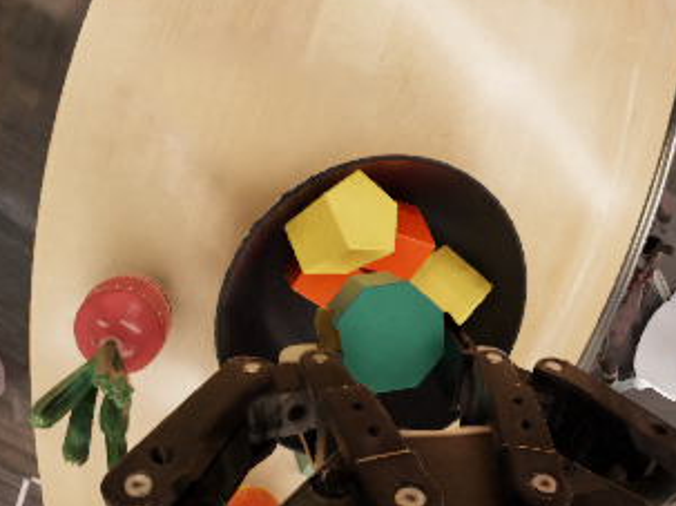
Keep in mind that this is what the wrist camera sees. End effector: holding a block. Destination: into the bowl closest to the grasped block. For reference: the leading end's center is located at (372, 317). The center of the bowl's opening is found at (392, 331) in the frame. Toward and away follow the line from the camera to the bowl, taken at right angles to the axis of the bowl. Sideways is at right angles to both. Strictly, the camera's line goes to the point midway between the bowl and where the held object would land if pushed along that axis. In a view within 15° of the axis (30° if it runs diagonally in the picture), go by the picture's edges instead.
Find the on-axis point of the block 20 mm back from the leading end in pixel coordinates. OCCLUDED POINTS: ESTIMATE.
(381, 328)
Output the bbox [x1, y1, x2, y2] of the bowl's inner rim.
[220, 160, 524, 458]
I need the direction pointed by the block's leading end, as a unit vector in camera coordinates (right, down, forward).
[-0.11, -0.18, 0.98]
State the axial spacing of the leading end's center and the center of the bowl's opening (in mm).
21.1 mm
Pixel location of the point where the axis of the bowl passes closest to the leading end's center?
(409, 351)
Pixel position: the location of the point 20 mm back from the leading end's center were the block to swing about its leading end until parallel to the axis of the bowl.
(390, 339)
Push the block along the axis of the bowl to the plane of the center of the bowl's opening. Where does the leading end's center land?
(356, 298)
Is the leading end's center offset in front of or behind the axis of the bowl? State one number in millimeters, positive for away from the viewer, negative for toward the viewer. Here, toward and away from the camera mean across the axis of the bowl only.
-27.1
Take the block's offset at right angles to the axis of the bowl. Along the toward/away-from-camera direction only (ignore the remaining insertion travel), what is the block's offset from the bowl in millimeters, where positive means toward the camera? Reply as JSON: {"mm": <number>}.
{"mm": 27.1}
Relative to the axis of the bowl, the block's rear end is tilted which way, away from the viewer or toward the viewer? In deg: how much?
Toward, 17°
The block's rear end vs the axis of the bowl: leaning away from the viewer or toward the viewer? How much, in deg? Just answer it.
Toward, 17°
